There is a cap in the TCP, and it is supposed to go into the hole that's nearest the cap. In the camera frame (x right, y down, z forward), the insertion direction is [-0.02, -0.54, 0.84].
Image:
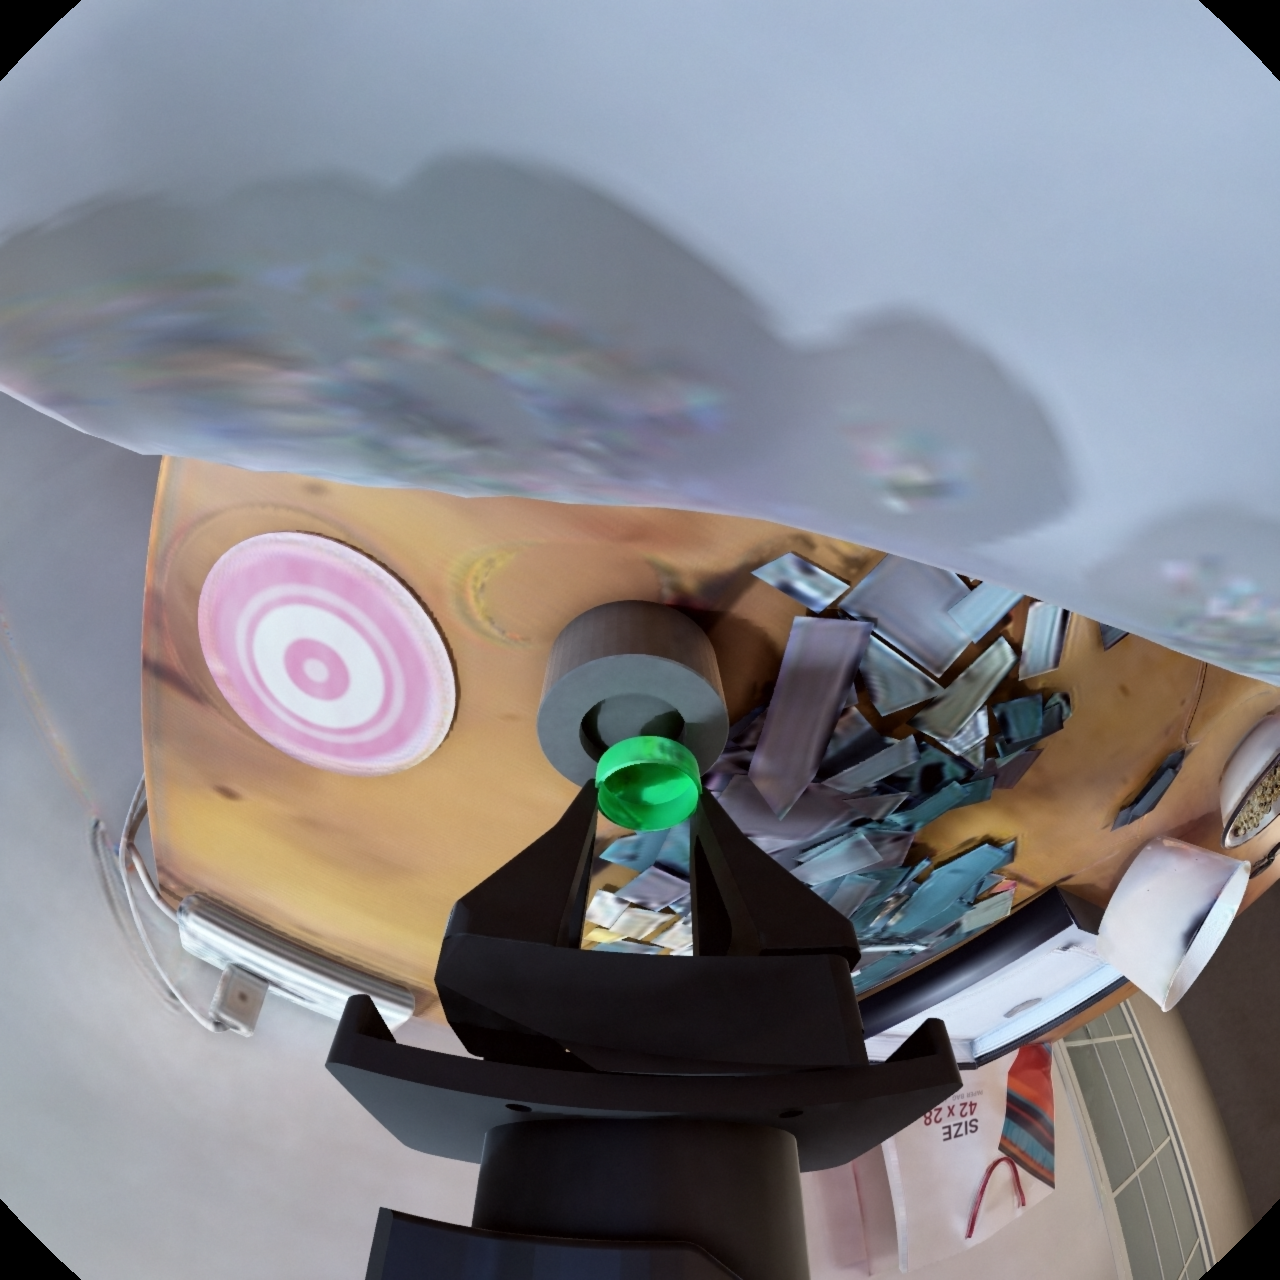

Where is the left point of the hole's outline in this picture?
[579, 736]
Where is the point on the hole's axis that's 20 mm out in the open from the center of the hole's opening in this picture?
[633, 785]
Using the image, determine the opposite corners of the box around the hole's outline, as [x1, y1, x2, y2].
[579, 693, 686, 772]
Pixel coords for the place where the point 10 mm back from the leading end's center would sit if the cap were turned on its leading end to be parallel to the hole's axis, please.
[648, 796]
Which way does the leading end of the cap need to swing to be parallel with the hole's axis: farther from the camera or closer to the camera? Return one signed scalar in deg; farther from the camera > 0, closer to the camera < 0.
-0.6
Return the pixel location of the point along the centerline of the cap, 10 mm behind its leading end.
[648, 796]
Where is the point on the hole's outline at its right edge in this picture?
[686, 733]
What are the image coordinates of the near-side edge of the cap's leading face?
[647, 732]
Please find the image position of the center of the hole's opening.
[632, 735]
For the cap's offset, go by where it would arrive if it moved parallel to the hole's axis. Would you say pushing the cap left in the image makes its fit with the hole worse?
No
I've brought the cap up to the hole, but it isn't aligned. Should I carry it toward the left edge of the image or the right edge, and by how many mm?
The left edge, 4.0 mm
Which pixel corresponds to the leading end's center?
[647, 770]
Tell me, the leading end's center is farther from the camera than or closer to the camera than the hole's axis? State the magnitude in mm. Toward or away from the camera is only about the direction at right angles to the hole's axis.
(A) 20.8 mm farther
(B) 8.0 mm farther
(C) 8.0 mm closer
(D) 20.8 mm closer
B
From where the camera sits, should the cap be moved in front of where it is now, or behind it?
in front
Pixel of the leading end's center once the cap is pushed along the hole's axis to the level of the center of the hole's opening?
[647, 754]
